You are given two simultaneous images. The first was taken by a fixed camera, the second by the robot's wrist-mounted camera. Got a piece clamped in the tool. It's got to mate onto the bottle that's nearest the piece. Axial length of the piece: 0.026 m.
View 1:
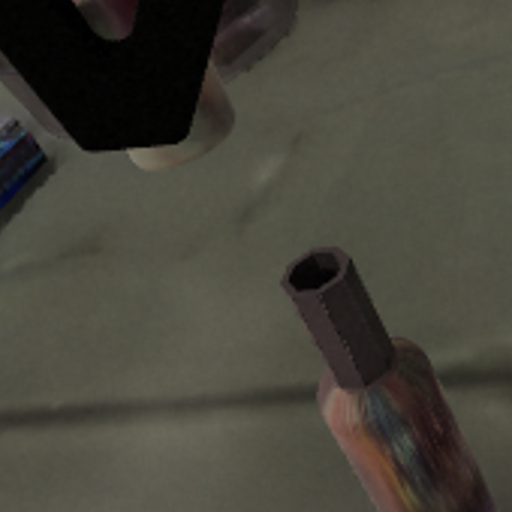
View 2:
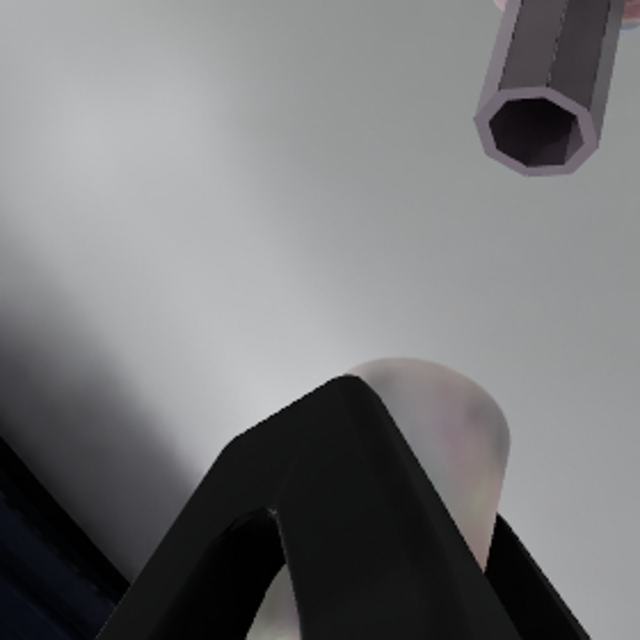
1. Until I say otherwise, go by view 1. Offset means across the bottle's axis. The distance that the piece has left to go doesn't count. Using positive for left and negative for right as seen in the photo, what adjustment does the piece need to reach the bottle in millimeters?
-7.9 mm
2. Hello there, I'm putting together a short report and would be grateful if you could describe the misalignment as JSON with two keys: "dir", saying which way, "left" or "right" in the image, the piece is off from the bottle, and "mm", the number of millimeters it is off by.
{"dir": "left", "mm": 7.9}
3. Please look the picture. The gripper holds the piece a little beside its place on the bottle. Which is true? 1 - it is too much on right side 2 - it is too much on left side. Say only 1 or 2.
2
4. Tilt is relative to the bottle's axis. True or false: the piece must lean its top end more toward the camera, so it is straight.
True
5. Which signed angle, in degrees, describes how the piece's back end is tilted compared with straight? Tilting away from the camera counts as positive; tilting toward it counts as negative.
+2.1°
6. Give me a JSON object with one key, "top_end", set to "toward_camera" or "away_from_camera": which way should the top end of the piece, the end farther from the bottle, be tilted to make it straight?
{"top_end": "toward_camera"}
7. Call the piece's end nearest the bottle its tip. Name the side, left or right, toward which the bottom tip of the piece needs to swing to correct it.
right
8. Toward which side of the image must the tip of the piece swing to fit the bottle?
Right
